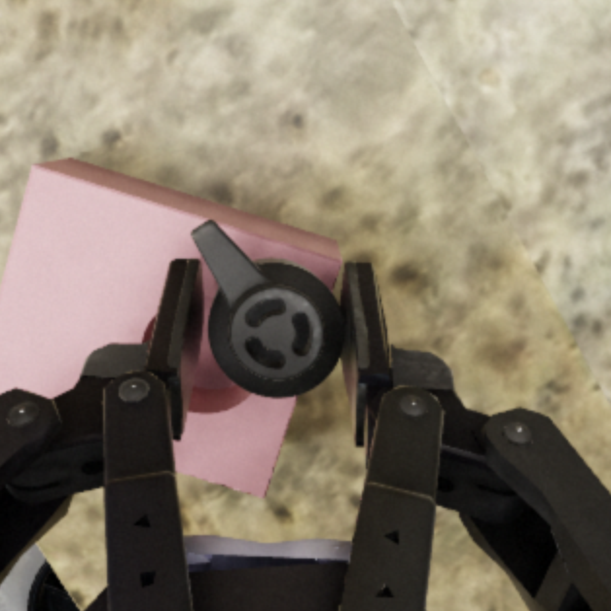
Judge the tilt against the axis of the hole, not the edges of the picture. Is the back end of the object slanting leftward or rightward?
It slants rightward.
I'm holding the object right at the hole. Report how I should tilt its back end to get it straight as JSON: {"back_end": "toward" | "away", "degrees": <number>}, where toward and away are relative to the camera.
{"back_end": "away", "degrees": 10}
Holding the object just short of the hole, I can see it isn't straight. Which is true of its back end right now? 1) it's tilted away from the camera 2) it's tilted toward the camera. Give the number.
2
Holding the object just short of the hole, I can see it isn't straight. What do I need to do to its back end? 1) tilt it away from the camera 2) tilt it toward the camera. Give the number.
1
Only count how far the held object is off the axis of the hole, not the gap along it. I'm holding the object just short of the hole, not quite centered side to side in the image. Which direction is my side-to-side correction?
Leftward.
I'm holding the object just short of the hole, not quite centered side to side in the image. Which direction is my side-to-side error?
Rightward.
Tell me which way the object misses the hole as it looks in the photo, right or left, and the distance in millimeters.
Right, 15 millimeters
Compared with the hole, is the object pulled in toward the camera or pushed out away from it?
Pulled in
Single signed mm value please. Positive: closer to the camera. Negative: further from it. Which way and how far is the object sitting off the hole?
16
